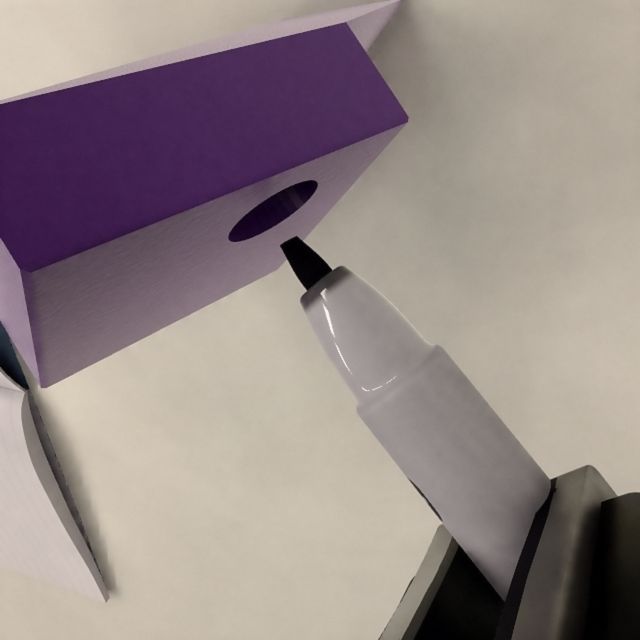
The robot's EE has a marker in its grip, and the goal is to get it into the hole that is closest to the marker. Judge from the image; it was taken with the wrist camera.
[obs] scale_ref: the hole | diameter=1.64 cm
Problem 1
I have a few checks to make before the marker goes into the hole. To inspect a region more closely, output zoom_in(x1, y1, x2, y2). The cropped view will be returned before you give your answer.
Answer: zoom_in(80, 130, 460, 510)
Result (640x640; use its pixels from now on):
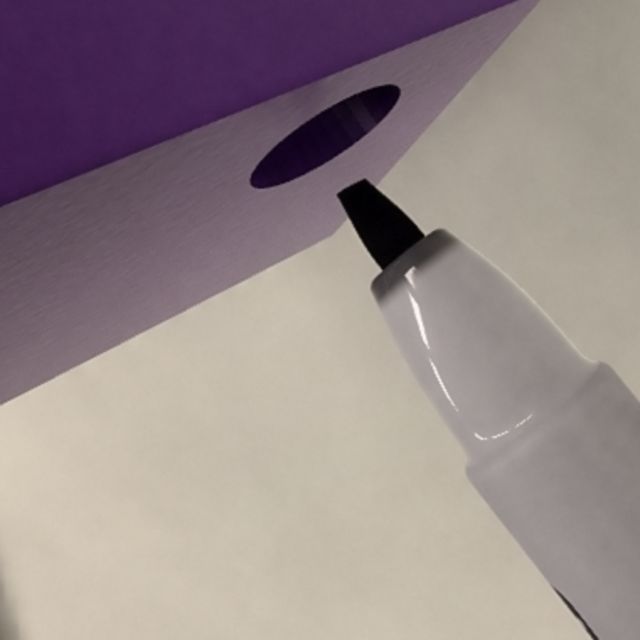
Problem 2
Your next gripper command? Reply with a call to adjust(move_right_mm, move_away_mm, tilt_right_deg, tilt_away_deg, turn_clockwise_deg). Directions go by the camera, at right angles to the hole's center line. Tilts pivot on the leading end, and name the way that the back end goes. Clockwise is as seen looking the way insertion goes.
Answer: adjust(0.5, 2.4, -6, -1, 0)
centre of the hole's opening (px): (326, 138)
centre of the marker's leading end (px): (346, 181)
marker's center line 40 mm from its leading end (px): (625, 531)
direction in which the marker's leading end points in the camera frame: [-0.62, -0.78, 0.02]
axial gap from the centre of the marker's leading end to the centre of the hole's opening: 4.9 mm
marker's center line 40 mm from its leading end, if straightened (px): (589, 560)
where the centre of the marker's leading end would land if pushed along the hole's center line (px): (317, 136)
